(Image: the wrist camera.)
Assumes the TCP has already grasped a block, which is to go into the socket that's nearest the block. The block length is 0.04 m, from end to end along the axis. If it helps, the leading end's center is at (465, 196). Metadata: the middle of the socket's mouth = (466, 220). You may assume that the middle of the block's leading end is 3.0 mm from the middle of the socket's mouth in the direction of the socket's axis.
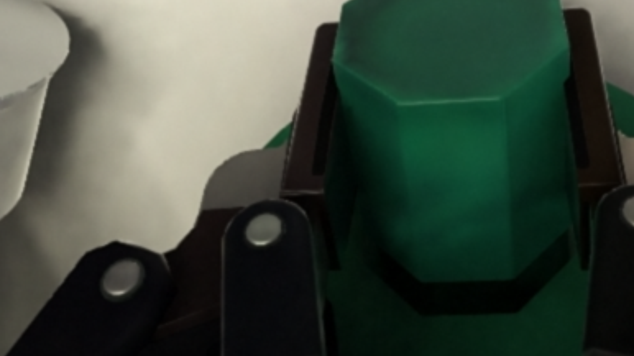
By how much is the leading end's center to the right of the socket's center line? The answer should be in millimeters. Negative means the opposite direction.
+0.4
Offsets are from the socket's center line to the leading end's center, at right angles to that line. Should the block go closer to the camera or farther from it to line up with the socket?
Closer
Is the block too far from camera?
Yes
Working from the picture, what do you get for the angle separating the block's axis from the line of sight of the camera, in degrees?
43.4 degrees
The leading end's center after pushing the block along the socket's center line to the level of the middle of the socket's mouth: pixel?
(466, 208)
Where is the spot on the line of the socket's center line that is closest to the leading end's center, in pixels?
(464, 209)
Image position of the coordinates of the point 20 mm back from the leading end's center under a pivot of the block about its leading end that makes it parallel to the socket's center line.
(456, 113)
